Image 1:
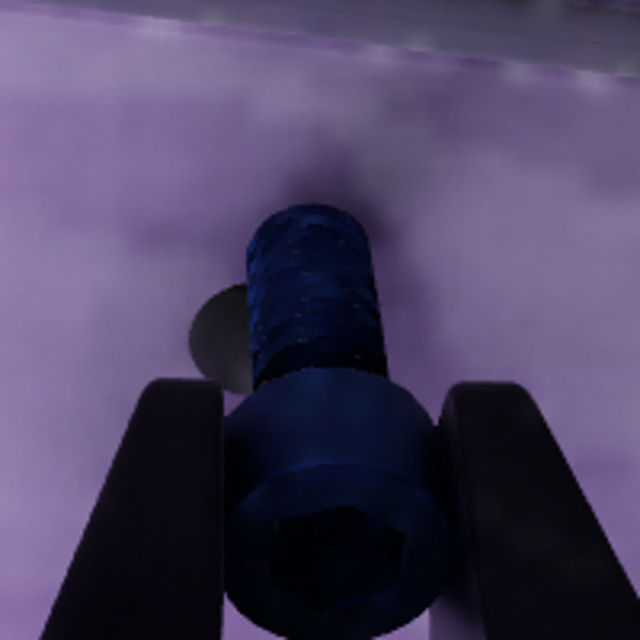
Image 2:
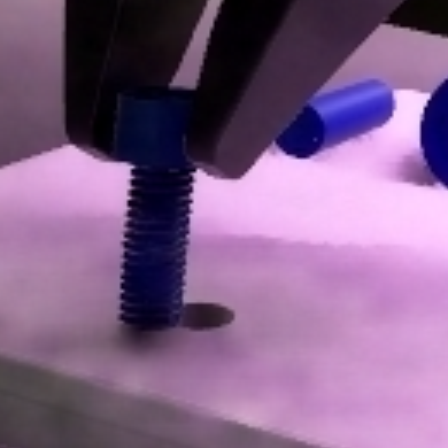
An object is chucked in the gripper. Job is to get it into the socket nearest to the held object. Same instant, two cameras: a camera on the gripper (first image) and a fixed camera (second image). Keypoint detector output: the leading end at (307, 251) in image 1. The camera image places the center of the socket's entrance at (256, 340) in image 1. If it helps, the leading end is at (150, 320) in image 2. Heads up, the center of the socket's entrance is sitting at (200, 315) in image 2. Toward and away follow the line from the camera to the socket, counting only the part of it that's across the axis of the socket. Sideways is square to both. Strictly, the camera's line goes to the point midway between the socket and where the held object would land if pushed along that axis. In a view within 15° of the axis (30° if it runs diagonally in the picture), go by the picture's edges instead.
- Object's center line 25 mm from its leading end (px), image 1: (329, 512)
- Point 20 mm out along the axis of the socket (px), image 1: (266, 526)
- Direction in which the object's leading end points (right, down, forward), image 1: [-0.08, -0.49, 0.87]
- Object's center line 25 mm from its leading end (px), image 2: (169, 121)
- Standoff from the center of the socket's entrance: 1.7 mm
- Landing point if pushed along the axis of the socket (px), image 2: (150, 332)
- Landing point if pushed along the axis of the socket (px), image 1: (306, 239)

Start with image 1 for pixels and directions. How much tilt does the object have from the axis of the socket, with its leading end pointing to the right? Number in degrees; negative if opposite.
+1.0

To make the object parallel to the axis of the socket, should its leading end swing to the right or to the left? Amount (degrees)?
Left, 1.0°

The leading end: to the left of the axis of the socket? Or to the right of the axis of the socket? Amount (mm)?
Right, 4.0 mm

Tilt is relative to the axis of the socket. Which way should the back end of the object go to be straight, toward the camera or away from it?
Toward the camera, by 4.3°.

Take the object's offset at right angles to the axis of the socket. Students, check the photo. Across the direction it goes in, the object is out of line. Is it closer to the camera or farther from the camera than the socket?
Closer

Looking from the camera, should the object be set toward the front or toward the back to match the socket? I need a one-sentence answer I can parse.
It should be set toward the back.
